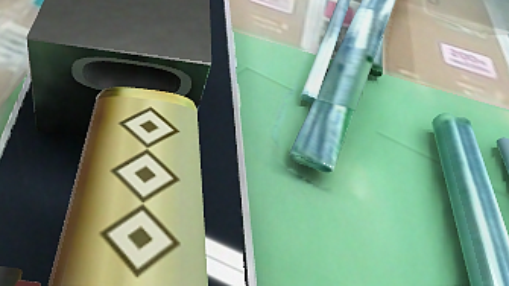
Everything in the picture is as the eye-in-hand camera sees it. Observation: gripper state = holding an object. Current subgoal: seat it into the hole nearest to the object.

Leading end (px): [146, 101]
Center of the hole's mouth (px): [131, 78]
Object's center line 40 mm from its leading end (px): [131, 266]

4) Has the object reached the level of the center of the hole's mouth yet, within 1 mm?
No
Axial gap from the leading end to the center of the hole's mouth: 12.1 mm
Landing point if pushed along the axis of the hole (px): [151, 65]

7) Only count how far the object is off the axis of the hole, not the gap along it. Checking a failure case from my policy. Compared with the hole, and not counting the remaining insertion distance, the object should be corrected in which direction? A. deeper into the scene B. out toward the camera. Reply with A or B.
A

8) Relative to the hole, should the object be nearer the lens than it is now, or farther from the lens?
Farther

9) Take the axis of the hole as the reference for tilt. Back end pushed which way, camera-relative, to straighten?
Away from the camera.

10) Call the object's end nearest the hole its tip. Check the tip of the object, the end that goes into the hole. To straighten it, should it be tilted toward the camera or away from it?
Toward the camera

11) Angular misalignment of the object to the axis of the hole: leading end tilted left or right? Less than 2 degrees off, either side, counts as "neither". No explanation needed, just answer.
neither
